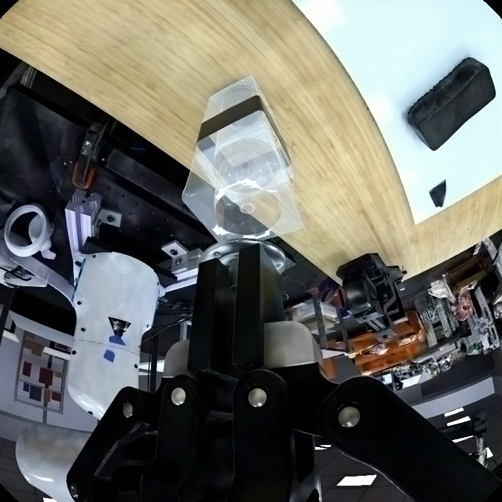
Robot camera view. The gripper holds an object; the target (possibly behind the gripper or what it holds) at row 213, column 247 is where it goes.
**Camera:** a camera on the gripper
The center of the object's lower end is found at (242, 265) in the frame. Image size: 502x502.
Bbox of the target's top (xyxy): [177, 158, 306, 252]
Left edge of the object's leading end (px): (199, 267)
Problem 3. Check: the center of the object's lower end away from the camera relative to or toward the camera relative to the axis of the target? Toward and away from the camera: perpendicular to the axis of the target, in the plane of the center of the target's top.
Toward
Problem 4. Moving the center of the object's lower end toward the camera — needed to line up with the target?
No
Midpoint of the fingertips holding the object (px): (242, 271)
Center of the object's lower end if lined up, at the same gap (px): (251, 273)
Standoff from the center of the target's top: 31 mm
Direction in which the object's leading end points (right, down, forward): [-0.06, -0.82, 0.58]
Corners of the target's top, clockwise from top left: (177, 197), (281, 158), (306, 229), (225, 252)
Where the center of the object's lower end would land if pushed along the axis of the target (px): (240, 204)
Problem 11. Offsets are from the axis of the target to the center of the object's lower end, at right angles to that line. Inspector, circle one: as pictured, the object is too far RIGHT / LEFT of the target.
Left
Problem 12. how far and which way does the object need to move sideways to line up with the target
3 mm right
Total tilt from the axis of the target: 0.2°
